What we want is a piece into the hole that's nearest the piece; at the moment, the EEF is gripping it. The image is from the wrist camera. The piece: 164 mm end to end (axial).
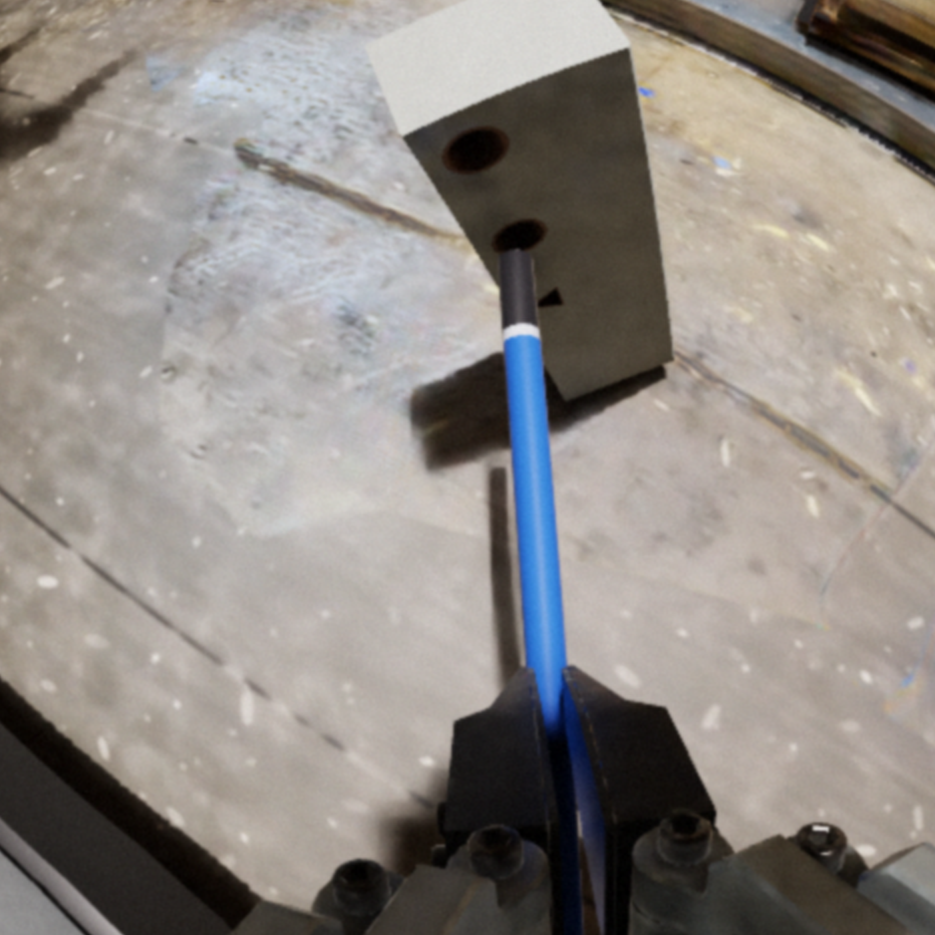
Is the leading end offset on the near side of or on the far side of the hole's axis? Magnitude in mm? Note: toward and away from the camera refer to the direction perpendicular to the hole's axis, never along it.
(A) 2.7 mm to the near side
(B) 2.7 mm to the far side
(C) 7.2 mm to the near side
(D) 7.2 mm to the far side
A

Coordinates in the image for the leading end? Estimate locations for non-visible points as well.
(514, 254)

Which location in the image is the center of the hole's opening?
(519, 237)

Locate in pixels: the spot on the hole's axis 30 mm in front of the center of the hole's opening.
(566, 346)

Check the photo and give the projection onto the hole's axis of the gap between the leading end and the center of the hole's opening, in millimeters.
5.6 mm

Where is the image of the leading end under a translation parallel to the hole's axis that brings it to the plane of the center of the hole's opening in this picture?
(506, 235)

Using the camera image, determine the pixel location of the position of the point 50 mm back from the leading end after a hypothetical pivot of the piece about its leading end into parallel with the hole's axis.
(597, 458)

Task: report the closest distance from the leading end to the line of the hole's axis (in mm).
3.7 mm
